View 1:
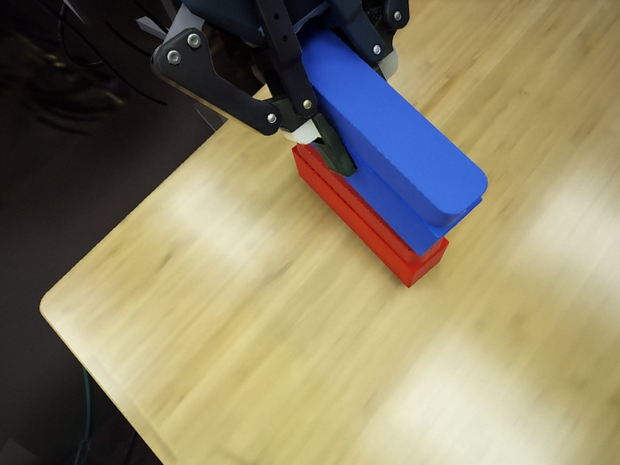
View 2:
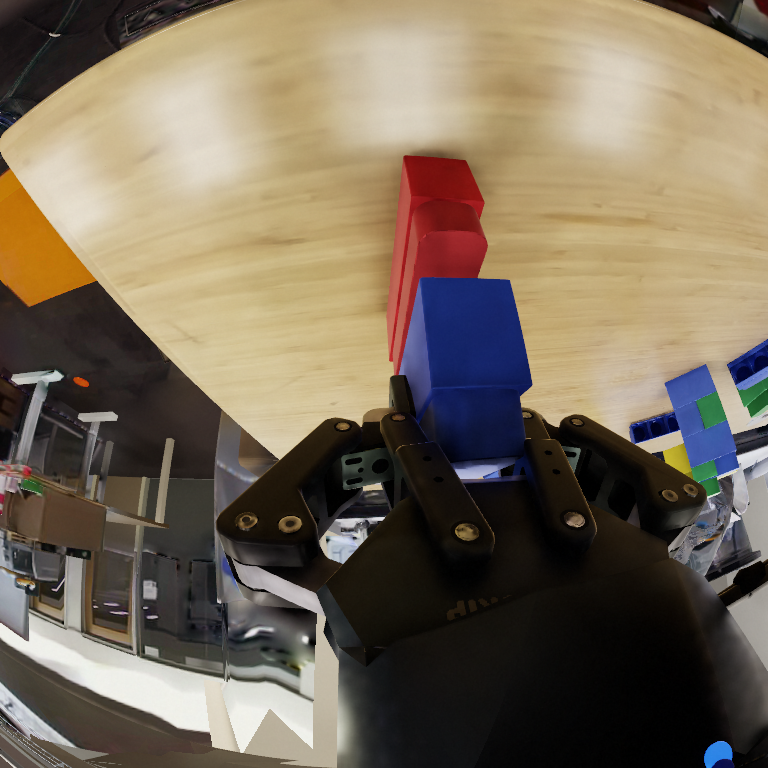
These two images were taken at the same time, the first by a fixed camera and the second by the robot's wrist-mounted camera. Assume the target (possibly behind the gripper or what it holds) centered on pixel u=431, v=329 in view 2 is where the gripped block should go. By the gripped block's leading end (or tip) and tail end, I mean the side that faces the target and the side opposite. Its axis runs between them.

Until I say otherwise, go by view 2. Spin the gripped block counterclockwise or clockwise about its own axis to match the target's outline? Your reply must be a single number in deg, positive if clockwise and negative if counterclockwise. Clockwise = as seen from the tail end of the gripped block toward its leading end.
1

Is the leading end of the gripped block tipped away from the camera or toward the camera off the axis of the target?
toward

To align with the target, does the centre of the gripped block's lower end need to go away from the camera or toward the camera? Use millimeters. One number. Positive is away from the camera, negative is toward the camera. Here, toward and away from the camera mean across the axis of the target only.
0.1
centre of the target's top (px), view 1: (364, 177)
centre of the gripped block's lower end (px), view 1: (364, 163)
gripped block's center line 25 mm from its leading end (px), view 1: (369, 143)
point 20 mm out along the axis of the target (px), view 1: (364, 160)
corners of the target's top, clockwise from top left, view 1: (288, 132), (320, 108), (453, 229), (417, 259)
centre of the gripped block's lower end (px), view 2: (435, 356)
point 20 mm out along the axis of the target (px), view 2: (436, 363)
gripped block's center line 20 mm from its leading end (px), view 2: (439, 396)
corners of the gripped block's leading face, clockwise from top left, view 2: (419, 276), (510, 279), (442, 396), (393, 398)
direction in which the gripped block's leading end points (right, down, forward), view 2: [-0.05, -0.94, 0.34]
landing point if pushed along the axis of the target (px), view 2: (431, 329)
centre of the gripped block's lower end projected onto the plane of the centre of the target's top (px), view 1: (364, 177)
